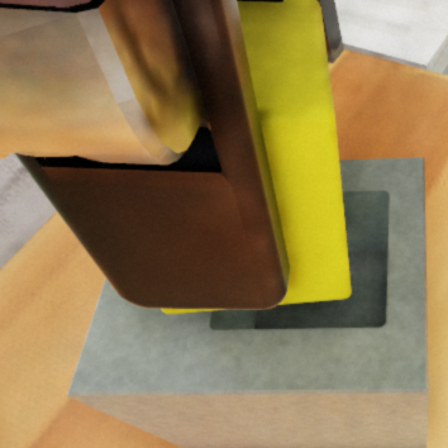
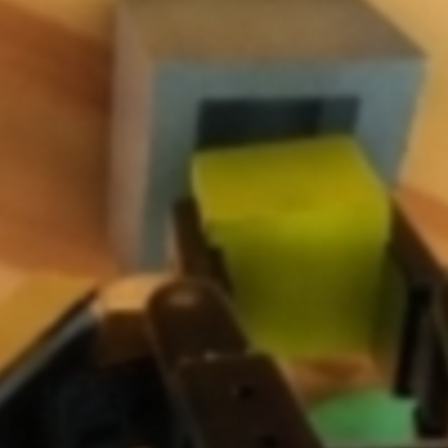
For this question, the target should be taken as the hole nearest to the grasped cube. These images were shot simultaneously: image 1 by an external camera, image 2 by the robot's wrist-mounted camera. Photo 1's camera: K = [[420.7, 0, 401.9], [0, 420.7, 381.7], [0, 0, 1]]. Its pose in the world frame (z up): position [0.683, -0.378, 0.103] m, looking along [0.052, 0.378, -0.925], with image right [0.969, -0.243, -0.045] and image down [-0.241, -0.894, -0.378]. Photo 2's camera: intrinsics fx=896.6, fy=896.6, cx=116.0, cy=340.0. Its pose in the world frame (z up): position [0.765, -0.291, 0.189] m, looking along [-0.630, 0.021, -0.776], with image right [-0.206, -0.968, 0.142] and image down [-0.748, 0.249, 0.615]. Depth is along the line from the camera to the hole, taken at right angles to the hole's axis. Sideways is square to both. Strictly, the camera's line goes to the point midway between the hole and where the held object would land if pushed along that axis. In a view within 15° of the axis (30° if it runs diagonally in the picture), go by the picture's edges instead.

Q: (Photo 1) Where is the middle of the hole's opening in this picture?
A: [304, 255]
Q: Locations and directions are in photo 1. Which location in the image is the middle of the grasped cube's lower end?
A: [261, 245]
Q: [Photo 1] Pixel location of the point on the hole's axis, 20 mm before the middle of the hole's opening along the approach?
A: [267, 161]
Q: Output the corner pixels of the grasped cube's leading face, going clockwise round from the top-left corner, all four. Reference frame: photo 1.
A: [183, 196], [338, 187], [352, 301], [163, 318]
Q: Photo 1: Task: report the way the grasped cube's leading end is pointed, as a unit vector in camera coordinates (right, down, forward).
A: [-0.04, 0.50, 0.86]
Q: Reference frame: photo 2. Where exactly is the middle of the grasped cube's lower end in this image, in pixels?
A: [272, 213]
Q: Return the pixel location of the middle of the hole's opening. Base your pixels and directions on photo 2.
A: [269, 173]
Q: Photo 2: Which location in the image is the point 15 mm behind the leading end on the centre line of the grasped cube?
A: [285, 249]
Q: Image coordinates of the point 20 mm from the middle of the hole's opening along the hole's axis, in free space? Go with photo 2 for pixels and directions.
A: [301, 227]
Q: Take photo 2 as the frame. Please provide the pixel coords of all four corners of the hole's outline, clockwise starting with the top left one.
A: [199, 98], [362, 95], [330, 238], [184, 244]
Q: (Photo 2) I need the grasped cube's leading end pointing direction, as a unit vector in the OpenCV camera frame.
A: [-0.01, -0.55, 0.84]
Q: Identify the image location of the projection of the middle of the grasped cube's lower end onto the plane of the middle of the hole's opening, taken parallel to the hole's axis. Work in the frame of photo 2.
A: [267, 204]
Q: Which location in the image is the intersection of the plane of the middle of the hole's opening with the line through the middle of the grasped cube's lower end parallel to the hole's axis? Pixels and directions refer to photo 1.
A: [268, 258]
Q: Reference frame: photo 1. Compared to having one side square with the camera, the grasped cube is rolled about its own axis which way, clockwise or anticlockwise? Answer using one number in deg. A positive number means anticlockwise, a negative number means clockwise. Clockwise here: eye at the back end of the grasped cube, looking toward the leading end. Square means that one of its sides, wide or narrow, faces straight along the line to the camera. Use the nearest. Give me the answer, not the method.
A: -12.8
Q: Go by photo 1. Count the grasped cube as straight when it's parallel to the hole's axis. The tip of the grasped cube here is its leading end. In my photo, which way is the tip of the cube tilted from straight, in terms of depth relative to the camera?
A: Toward the camera
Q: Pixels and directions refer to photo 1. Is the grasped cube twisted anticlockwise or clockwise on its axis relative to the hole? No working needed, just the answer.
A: anticlockwise
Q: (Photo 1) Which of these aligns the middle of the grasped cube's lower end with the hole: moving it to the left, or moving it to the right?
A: right
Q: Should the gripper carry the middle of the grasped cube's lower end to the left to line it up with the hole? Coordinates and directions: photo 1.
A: no
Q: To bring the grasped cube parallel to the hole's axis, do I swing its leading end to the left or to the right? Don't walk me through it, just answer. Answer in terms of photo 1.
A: right
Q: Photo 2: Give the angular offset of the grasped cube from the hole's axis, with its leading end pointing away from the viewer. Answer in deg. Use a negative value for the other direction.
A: +8.4
